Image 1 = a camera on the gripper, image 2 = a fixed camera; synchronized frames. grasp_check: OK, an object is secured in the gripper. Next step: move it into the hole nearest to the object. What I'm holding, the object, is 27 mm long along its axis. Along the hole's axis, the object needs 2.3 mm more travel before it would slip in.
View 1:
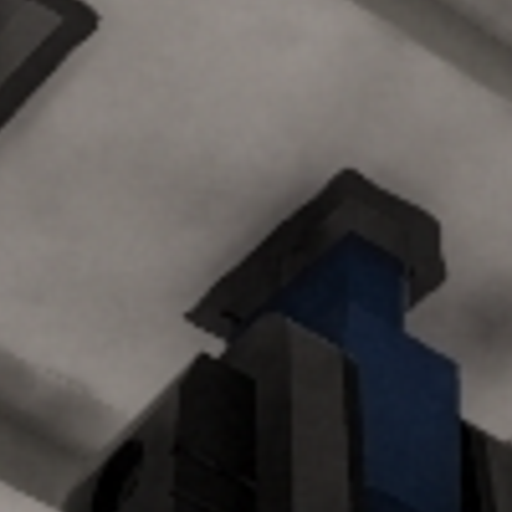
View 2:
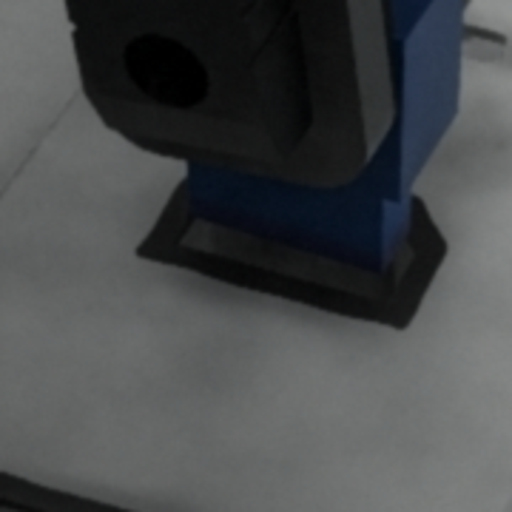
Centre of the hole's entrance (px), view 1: [327, 284]
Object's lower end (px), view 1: [323, 302]
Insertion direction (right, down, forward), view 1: [0.02, -0.59, 0.81]
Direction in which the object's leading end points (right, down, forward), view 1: [0.02, -0.62, 0.79]
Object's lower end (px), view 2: [305, 214]
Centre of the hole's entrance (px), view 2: [307, 233]
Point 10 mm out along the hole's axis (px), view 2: [304, 142]
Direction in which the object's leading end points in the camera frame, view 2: [-0.11, 0.75, 0.66]
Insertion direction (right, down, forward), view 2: [-0.08, 0.74, 0.66]
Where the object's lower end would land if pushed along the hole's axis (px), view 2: [306, 235]
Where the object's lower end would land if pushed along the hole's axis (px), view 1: [324, 282]
